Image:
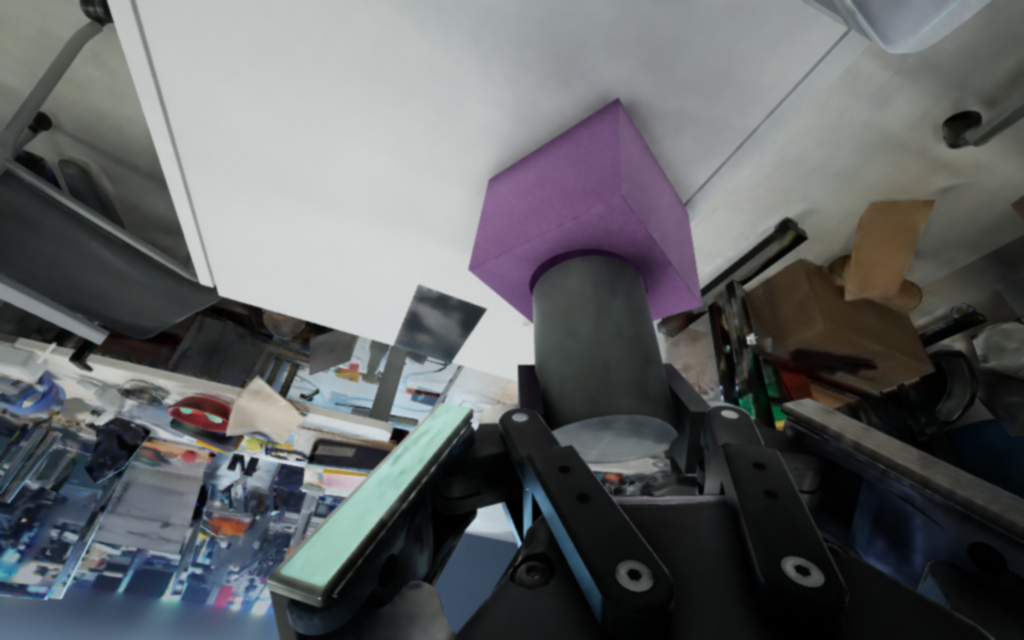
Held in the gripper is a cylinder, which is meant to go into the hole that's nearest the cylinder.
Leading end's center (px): x=587, y=292
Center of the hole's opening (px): x=587, y=289
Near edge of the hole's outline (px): x=588, y=248
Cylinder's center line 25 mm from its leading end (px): x=594, y=344
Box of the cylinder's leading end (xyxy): [532, 253, 643, 323]
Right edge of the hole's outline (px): x=648, y=290
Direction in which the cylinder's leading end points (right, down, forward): [-0.01, -0.81, 0.58]
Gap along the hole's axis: 3.4 mm
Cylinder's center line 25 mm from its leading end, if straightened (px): x=585, y=344
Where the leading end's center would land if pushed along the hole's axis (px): x=587, y=285
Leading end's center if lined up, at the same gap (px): x=587, y=296
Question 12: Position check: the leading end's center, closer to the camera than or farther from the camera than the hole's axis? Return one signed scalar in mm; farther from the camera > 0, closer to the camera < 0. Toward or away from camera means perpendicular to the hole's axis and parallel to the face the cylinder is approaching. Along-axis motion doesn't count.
-2.8
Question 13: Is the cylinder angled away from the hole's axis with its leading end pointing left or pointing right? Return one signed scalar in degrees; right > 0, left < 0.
-7
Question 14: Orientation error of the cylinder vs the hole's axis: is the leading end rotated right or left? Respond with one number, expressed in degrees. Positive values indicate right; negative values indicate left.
-7
